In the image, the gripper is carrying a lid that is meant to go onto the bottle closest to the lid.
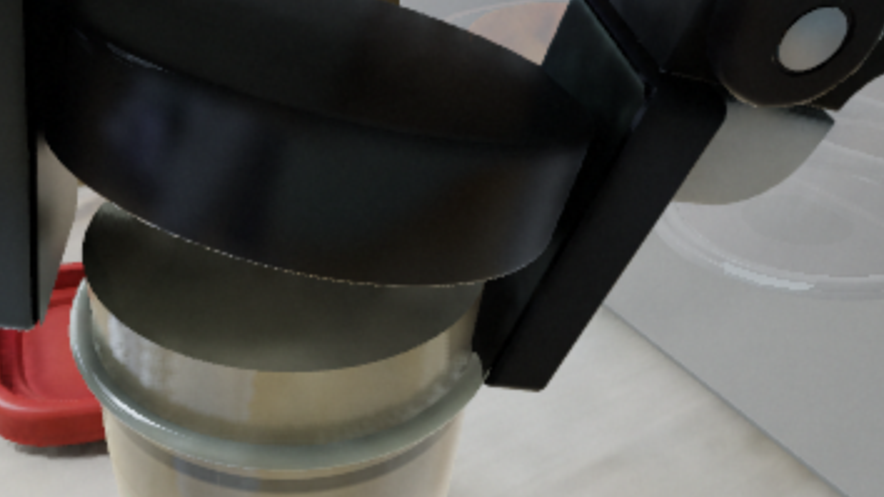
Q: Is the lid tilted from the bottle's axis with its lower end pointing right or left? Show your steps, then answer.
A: Lower end at [309, 152]
10 mm back along its center line: [332, 50]
If it were straight, that would be at [313, 51]
The difference has a component of 19.7 px right
At about 10.95 px/mm, that's 19.7 / 10.95 = 1.8 mm
Its top leans asin(1.8 / 10) = 10° that way, so its lower end points left
Final answer: Left

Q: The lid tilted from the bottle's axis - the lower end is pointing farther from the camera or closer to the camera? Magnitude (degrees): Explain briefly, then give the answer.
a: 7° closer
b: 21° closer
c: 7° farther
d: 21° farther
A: If it were straight, the lid would be seen about 63° from end-on
It's seen about 70° from end-on
Its top leans 70 - 63 = 7° farther from the camera, so its lower end points closer to the camera
Final answer: a

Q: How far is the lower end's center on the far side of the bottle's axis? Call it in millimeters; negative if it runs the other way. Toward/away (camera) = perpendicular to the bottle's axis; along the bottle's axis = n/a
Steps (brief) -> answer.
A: Lower end at [309, 152], bottle at [289, 235]
Gap along the axis ≈ 12.0 mm
Pushed straight on, it lands at [306, 252]
Its miss has a component of 16.7 px closer to the camera
Scale that way ≈ 5.07 px/mm
Offset = 16.7 / 5.07 = 3.3 mm
Final answer: -3.3
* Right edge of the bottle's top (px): [486, 241]
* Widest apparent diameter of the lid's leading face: 525 px
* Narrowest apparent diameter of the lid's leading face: 193 px
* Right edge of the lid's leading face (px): [542, 203]
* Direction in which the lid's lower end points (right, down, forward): [-0.24, 0.80, 0.55]
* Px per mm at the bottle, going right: 8.9
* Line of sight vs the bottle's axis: 57°
